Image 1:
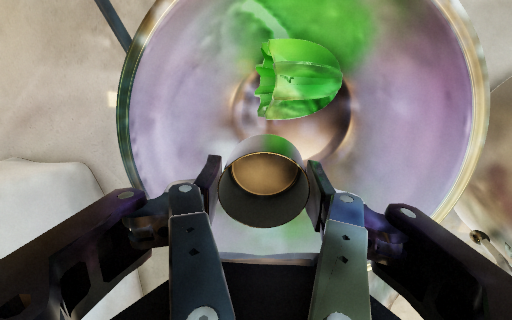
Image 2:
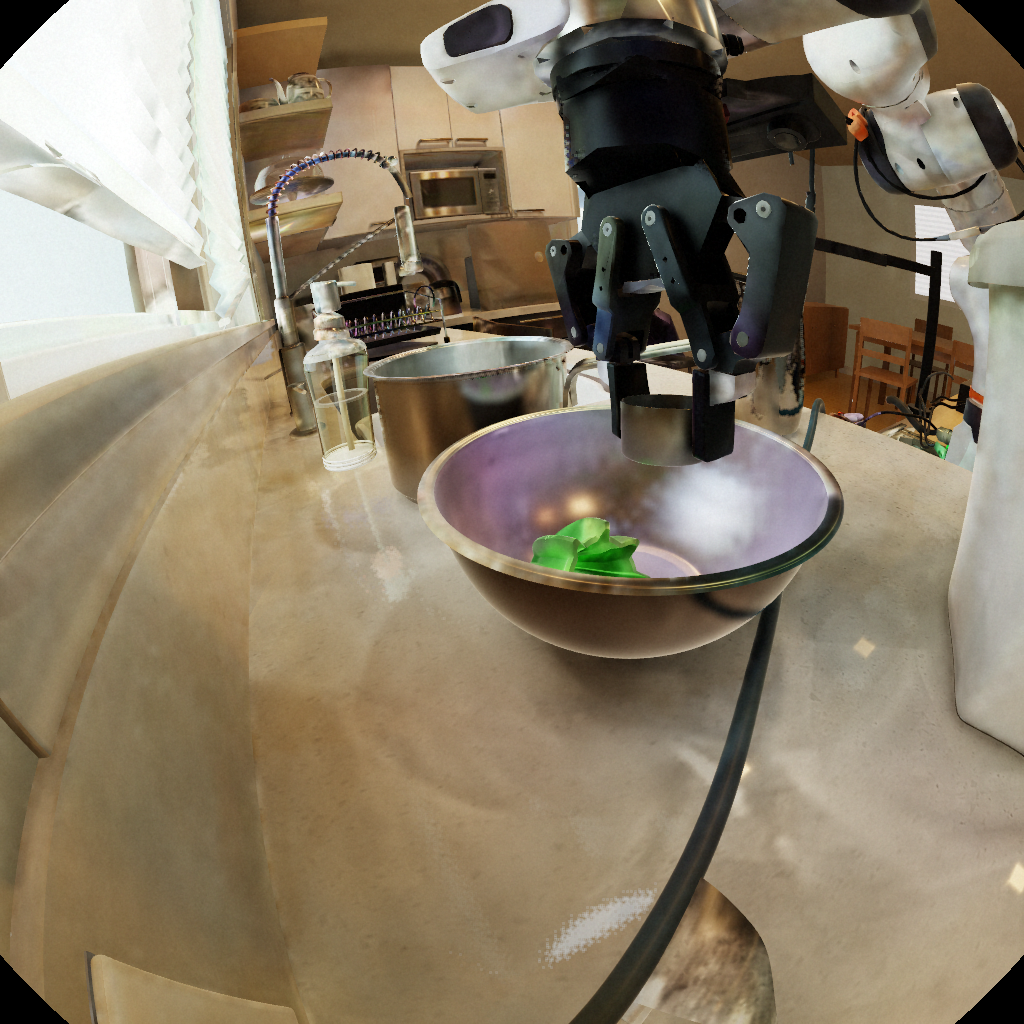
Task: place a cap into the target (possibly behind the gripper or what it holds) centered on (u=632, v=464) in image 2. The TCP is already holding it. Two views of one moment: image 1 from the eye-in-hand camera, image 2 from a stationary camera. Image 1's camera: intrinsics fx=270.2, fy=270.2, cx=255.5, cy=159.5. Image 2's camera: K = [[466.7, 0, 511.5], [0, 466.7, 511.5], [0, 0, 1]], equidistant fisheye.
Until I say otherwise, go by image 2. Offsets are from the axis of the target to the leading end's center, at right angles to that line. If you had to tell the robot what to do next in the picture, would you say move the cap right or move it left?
I'd say move it left.

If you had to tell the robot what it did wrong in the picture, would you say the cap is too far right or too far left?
I'd say it's too far right.

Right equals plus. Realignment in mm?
-15 mm

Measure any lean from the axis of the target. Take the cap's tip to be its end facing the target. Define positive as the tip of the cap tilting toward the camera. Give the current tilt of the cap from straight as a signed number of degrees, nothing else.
7

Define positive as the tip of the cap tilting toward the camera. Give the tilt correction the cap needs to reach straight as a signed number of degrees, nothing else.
-7

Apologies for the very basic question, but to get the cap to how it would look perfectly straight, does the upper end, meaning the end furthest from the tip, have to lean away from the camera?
No
